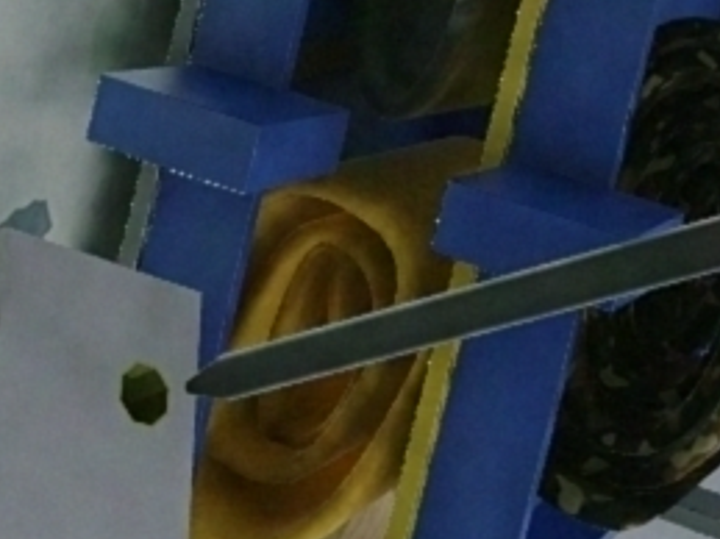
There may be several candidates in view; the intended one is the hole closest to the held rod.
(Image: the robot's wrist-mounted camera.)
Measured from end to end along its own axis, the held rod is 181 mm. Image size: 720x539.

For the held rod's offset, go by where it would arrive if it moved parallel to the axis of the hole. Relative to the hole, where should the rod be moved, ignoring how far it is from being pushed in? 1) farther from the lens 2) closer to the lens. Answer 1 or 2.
1
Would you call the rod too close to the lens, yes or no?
Yes
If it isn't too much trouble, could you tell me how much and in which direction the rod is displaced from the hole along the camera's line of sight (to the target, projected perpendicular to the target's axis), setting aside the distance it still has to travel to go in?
3.5 mm toward the camera
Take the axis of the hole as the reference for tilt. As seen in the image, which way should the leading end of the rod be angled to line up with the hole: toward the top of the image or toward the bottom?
bottom
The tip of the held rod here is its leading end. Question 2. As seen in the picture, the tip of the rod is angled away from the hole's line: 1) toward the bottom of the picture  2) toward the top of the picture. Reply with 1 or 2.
2
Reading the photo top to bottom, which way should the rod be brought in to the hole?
Toward the top
